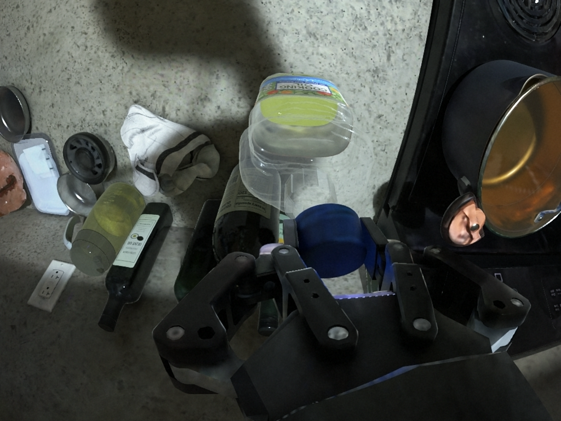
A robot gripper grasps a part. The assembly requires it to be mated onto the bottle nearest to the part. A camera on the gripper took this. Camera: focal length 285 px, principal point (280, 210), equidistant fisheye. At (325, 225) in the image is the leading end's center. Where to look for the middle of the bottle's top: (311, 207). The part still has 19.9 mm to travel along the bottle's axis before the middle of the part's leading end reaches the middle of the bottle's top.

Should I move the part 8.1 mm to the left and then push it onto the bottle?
Not yet. Tilt the part's rear end 11 deg nearer to the camera, pivoting on its leading end. Then make that move, and guide it straight on.
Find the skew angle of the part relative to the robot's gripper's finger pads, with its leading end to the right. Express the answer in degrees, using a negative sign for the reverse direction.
0
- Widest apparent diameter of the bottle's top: 53 px
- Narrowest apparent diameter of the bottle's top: 42 px
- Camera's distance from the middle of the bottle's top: 19.1 cm
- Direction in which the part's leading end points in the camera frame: [-0.02, -0.76, 0.65]
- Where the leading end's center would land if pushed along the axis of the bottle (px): (323, 205)
